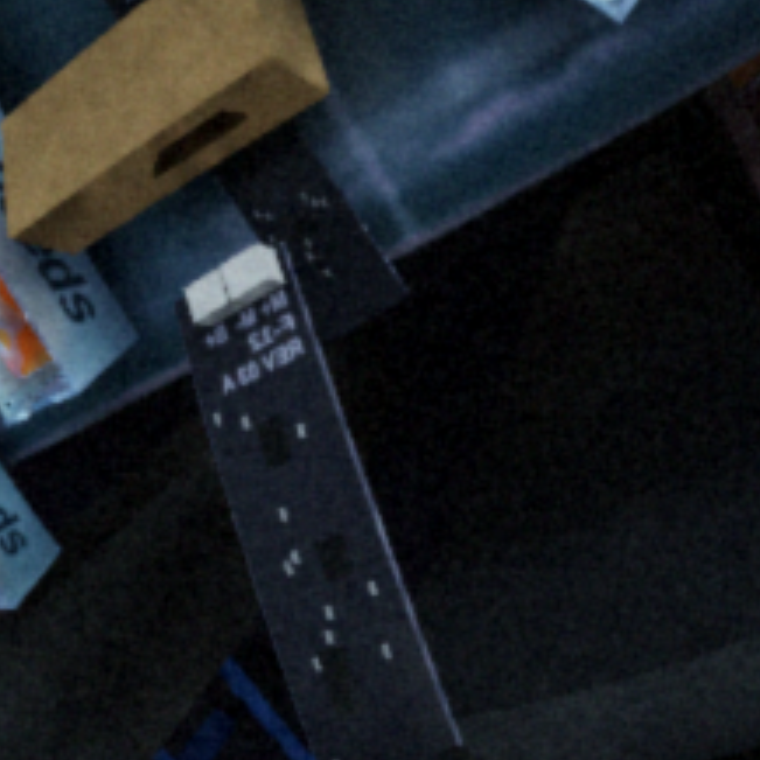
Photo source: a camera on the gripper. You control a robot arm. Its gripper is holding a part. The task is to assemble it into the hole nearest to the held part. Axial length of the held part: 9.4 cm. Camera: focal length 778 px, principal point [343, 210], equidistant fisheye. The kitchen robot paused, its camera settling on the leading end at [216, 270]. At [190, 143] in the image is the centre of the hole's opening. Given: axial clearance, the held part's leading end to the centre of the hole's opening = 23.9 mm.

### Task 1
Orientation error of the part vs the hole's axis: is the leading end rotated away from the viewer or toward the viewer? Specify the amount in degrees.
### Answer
2° away
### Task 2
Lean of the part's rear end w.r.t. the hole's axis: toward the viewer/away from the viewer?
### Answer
Toward
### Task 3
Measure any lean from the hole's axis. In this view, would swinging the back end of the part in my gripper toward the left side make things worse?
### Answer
No
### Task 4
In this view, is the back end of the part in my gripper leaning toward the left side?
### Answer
No
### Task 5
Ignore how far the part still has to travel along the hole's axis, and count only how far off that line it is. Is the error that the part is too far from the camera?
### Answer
No
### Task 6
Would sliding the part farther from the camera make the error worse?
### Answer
No
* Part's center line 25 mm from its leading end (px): [270, 449]
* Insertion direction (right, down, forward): [-0.26, -0.87, 0.42]
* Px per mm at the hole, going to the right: 6.5
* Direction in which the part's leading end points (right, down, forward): [-0.32, -0.84, 0.43]
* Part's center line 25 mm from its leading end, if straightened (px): [259, 453]
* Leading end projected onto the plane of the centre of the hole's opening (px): [186, 122]
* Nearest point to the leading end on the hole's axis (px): [220, 286]
